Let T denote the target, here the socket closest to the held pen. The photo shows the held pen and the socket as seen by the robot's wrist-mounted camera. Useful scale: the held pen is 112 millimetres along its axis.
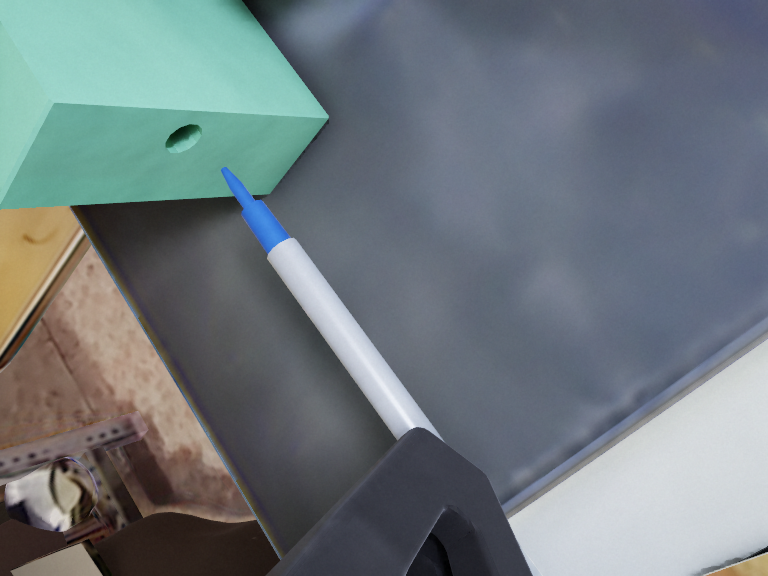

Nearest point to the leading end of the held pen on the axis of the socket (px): [213, 182]
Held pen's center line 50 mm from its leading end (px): [395, 405]
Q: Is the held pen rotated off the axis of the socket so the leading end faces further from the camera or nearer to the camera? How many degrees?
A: Nearer, 1°
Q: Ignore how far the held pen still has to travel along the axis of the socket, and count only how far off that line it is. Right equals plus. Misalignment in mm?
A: 3 mm
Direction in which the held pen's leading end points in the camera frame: [-0.58, -0.77, 0.25]
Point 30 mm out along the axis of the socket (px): [273, 270]
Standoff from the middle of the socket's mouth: 0.010 m
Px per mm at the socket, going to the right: 5.7
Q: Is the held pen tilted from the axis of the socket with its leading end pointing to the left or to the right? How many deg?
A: Left, 1°
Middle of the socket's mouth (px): [183, 138]
